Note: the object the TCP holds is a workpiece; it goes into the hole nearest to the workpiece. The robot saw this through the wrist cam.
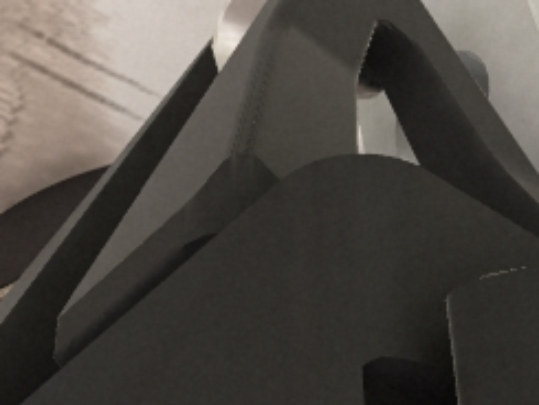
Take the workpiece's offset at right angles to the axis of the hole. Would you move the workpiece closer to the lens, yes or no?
No

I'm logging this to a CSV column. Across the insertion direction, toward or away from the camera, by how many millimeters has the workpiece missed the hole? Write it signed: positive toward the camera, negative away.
1.5

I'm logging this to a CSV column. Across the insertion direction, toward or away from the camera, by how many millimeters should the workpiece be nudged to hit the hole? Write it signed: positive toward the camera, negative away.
-1.5

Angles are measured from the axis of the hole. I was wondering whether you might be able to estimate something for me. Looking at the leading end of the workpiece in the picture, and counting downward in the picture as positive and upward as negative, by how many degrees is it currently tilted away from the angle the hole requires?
-6°

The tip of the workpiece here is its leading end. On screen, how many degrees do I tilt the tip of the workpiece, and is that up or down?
6°, down

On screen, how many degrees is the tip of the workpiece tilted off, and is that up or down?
6°, up

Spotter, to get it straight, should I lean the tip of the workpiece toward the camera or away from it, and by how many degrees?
Toward the camera, 9°
